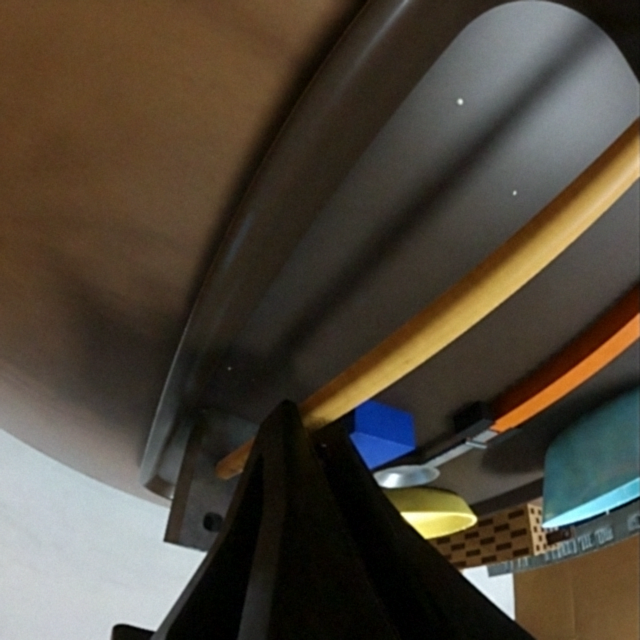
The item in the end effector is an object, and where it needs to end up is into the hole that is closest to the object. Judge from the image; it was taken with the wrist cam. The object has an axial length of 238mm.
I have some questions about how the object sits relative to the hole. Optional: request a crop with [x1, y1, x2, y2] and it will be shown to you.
[180, 410, 280, 510]
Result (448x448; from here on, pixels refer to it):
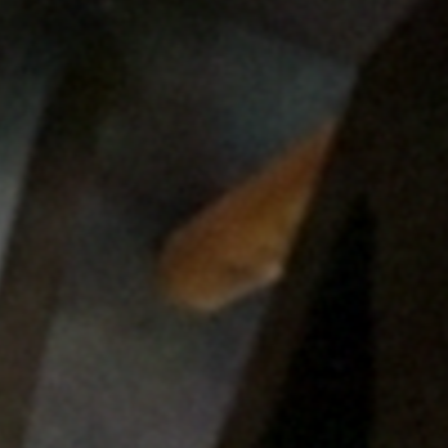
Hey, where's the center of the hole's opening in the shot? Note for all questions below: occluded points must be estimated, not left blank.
[199, 243]
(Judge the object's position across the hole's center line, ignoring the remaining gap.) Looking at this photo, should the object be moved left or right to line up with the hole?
It should be moved right.
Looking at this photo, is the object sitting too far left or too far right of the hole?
It's sitting too far left.
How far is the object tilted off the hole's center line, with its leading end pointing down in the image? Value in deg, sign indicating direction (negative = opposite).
0.8
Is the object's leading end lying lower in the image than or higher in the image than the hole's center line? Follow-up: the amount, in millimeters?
3.3 mm lower
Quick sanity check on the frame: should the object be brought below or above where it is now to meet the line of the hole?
Above
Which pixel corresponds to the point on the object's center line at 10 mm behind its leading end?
[227, 251]
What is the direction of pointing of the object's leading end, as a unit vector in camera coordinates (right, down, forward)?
[-0.56, 0.57, 0.60]
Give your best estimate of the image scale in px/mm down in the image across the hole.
10.0
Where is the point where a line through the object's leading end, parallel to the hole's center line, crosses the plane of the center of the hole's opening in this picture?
[187, 275]
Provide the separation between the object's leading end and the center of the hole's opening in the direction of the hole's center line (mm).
0.7
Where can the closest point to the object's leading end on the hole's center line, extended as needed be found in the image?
[201, 242]
